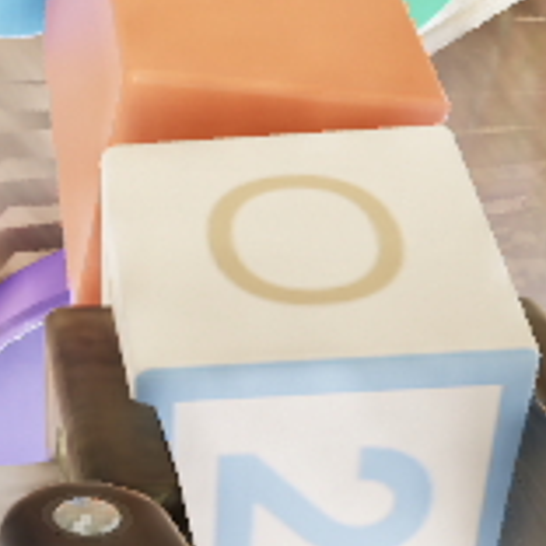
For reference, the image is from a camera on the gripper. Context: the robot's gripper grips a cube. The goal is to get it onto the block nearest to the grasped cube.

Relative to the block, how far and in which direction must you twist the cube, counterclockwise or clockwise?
Twist it 11° clockwise.

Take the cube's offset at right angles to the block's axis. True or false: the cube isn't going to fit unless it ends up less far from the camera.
True

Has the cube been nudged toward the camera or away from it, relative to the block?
Away from it

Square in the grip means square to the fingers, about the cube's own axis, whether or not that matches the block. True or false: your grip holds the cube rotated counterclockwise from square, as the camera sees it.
True

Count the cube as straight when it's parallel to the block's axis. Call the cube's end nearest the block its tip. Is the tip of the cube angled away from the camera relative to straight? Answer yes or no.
no
